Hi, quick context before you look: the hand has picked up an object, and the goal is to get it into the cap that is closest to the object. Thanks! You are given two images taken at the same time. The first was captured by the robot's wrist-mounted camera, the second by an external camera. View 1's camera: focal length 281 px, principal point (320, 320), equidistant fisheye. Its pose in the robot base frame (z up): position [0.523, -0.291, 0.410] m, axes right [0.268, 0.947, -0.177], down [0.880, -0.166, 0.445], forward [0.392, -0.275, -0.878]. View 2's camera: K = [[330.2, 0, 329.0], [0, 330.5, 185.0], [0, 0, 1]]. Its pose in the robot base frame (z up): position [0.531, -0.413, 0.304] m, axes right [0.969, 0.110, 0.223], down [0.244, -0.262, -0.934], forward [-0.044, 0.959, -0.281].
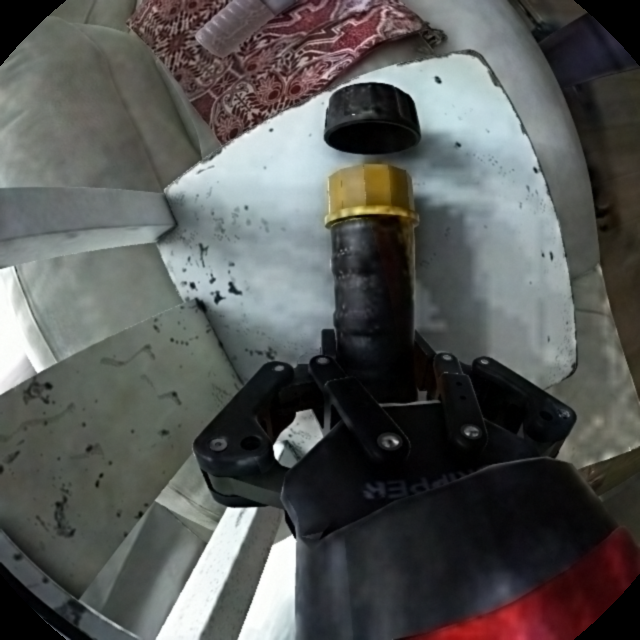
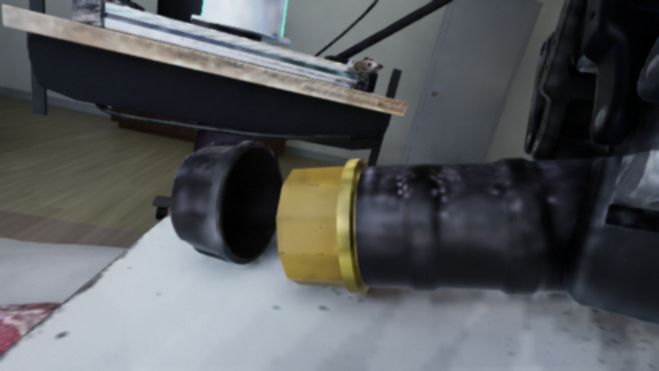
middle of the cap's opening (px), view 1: (372, 140)
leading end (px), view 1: (369, 180)
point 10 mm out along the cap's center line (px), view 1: (373, 156)
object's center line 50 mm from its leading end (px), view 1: (374, 270)
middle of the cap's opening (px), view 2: (256, 202)
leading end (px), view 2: (301, 224)
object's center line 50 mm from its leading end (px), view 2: (431, 224)
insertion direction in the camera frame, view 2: [-0.95, -0.09, 0.31]
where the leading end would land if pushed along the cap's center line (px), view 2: (253, 217)
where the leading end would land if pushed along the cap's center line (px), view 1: (367, 144)
